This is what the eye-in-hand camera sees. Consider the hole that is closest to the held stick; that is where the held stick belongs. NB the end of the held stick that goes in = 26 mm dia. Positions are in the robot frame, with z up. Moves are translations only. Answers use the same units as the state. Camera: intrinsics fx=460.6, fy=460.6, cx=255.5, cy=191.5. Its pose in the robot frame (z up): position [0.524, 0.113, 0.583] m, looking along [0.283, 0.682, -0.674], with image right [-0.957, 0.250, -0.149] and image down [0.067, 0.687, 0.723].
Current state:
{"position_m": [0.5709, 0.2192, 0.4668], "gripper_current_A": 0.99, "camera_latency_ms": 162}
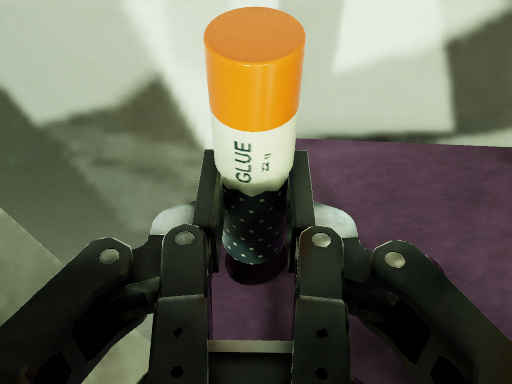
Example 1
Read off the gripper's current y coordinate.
0.2192 m

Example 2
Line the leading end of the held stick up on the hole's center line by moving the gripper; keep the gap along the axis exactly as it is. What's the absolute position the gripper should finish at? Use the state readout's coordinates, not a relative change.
[0.5700, 0.2192, 0.4730]
